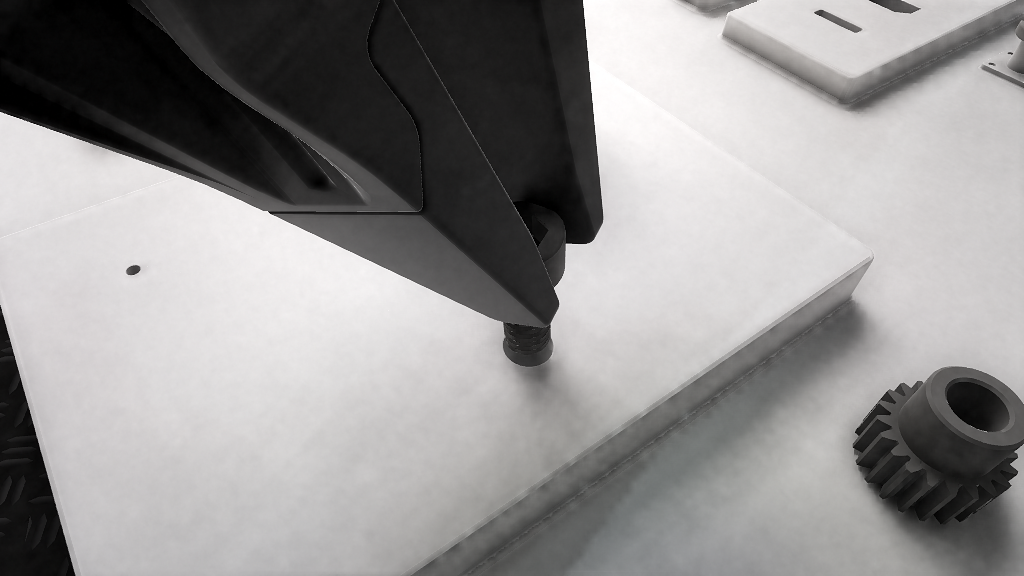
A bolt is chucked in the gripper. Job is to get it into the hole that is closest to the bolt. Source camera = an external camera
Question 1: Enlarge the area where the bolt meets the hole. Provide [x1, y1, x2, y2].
[470, 270, 580, 380]
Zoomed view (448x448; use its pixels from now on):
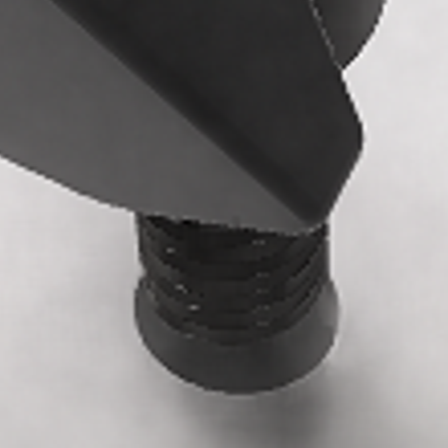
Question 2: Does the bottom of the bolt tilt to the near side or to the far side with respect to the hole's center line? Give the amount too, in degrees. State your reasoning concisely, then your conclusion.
Bottom at [234, 268]
10 mm back along its center line: [226, 139]
If it were straight, that would be at [246, 119]
The difference has a component of 20.3 px to the near side
At about 18.67 px/mm, that's 20.3 / 18.67 = 1.1 mm
Its tail end leans asin(1.1 / 10) = 6° that way, so its bottom points to the far side
Answer: far side, 6°
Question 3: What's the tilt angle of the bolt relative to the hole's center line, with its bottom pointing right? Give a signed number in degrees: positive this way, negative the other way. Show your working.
Bottom at [234, 268]
10 mm back along its center line: [226, 139]
If it were straight, that would be at [246, 119]
The difference has a component of 18.3 px left
At about 24.54 px/mm, that's 18.3 / 24.54 = 0.7 mm
Its tail end leans asin(0.7 / 10) = 4° that way, so its bottom points right
Answer: 4
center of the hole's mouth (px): [237, 306]
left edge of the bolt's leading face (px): [140, 264]
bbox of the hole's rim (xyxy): [136, 227, 339, 390]
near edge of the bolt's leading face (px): [229, 351]
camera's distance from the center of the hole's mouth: 12.0 cm
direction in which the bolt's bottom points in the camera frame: [0.05, 0.58, 0.81]
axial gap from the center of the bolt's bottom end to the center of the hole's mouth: 2.8 mm
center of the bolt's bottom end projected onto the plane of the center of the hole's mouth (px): [231, 307]
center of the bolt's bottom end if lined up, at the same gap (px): [240, 268]
